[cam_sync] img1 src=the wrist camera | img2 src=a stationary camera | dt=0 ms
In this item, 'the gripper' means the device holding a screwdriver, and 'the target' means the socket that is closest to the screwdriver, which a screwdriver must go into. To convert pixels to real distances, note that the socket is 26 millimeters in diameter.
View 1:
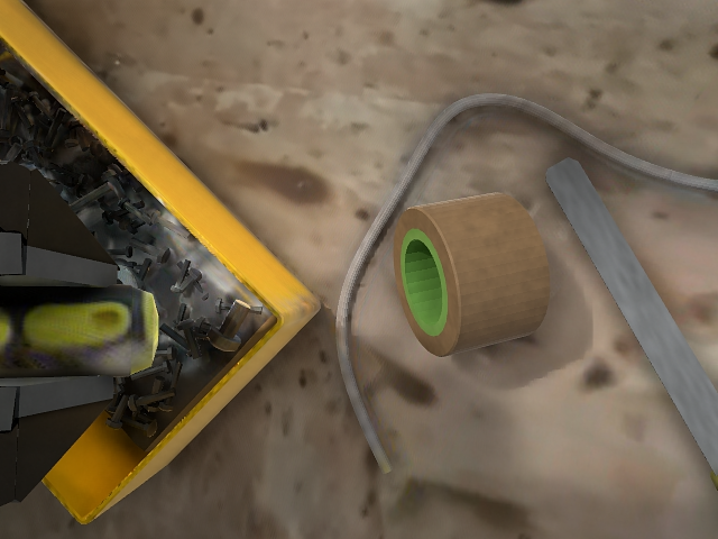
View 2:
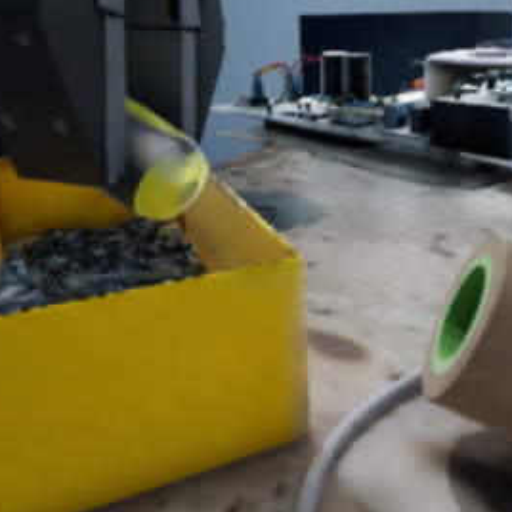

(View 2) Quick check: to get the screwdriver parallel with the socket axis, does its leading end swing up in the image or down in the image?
Up

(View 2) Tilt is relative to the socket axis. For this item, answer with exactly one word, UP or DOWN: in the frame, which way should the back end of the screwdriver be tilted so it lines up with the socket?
DOWN

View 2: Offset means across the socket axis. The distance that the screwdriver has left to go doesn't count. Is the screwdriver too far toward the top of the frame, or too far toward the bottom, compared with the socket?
Too far toward the bottom

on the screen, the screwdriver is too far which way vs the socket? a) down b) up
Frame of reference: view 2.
a

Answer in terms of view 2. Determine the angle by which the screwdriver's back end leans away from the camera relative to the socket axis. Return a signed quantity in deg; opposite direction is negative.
9

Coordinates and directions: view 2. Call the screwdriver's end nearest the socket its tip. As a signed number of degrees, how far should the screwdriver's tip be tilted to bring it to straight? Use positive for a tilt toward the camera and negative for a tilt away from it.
-9°

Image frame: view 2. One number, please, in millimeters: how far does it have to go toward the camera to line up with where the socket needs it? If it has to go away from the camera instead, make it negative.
+3.3 mm
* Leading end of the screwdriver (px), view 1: [157, 329]
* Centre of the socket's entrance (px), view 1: [422, 282]
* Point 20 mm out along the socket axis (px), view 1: [359, 295]
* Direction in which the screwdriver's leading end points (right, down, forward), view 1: [0.94, 0.02, 0.35]
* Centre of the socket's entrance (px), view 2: [460, 312]
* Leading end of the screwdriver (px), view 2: [187, 192]
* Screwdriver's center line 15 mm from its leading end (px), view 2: [142, 162]
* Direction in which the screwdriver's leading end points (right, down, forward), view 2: [0.83, 0.53, -0.16]
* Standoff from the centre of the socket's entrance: 75.5 mm
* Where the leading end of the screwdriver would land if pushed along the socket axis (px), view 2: [455, 317]
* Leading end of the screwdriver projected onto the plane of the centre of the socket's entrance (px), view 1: [417, 276]

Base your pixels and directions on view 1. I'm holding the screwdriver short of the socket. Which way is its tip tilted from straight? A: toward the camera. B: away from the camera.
B

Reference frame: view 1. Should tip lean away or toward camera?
toward
